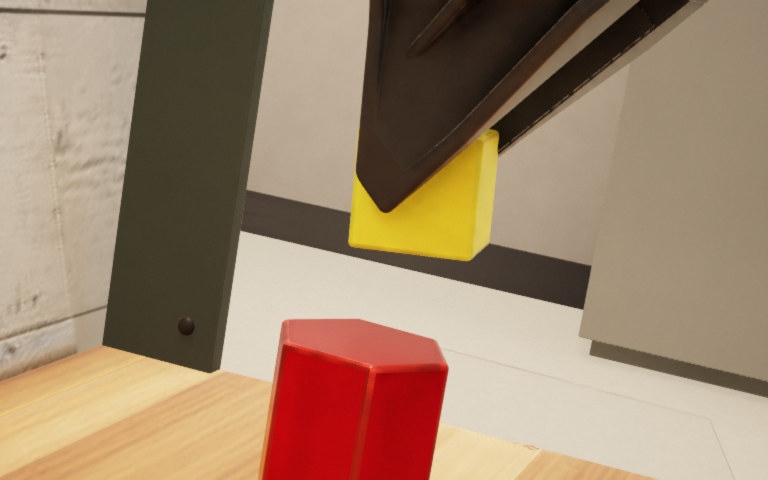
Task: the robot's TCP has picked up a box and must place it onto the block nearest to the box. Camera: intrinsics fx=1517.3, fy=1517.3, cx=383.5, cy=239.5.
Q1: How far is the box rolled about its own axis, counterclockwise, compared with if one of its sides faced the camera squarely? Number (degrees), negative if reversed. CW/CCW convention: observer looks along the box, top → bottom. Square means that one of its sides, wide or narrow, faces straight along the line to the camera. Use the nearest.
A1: -10

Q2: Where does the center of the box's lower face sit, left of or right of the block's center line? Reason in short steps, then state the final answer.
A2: Bottom at (420, 246), block at (363, 340)
Gap along the axis ≈ 19.0 mm
Pushed straight on, it lands at (407, 322)
Its miss has a component of 40.2 px right
Scale that way ≈ 4.25 px/mm
Offset = 40.2 / 4.25 = 9.5 mm
So: Right

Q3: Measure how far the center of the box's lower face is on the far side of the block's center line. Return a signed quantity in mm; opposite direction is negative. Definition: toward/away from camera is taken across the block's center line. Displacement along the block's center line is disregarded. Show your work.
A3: Bottom at (420, 246), block at (363, 340)
Gap along the axis ≈ 19.0 mm
Pushed straight on, it lands at (407, 322)
Its miss has a component of 25.0 px away from the camera
Scale that way ≈ 1.02 px/mm
Offset = 25.0 / 1.02 = 24.5 mm
So: 24.5

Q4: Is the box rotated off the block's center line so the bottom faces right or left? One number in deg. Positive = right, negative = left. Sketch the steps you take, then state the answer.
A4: Bottom at (420, 246)
10 mm back along its center line: (424, 205)
If it were straight, that would be at (427, 206)
The difference has a component of 3.0 px left
At about 4.17 px/mm, that's 3.0 / 4.17 = 0.7 mm
Its top leans asin(0.7 / 10) = 4° that way, so its bottom points right
So: 4

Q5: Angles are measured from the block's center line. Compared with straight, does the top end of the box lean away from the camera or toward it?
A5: away

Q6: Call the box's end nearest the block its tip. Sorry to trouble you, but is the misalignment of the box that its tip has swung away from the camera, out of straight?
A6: No

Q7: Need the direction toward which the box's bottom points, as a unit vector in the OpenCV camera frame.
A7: [-0.09, 0.98, 0.15]
